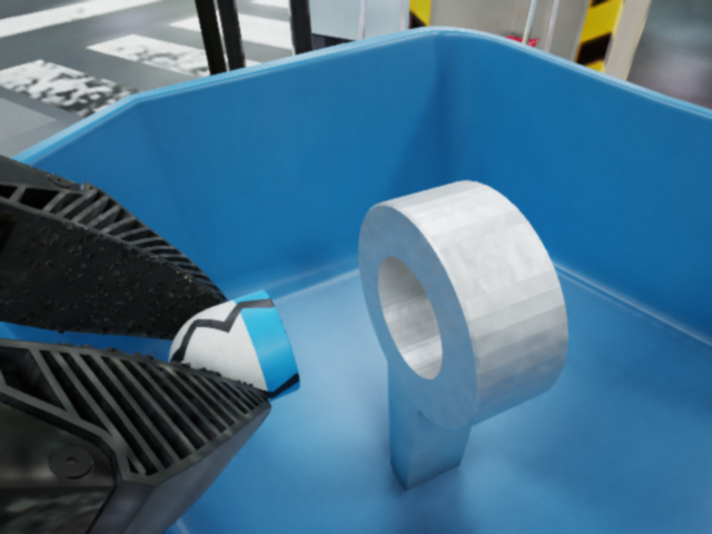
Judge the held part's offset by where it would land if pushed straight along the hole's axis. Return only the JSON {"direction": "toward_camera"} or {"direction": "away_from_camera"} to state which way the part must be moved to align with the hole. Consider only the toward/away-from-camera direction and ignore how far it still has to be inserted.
{"direction": "toward_camera"}
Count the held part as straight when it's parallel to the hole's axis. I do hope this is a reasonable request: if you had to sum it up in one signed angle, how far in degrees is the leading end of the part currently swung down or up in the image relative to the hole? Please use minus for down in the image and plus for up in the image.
+2°
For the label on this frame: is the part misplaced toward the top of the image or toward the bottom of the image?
Top
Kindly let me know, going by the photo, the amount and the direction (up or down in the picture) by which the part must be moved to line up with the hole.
Down, 5.5 mm
